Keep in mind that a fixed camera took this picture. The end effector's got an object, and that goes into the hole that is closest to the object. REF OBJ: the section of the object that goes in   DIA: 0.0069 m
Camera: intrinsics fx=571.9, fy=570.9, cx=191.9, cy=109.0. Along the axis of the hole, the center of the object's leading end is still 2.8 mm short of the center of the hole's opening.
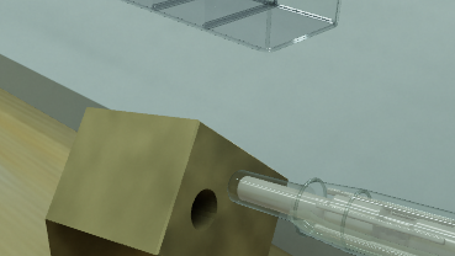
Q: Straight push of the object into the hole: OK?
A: Not yet. Tilt the object's rear end 4° toward the top of the picture, pivoting on its leading end. Shift the object 6.0 mm toward the bottom of the picture and 4.7 mm toward the viewer. Then push it straight in.
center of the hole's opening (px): [204, 209]
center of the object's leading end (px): [236, 185]
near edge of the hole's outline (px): [191, 207]
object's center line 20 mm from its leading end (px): [325, 211]
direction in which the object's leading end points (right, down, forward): [-0.73, -0.15, 0.67]
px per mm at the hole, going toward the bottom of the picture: 5.2
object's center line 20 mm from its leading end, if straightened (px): [329, 203]
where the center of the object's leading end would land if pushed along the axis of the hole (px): [224, 182]
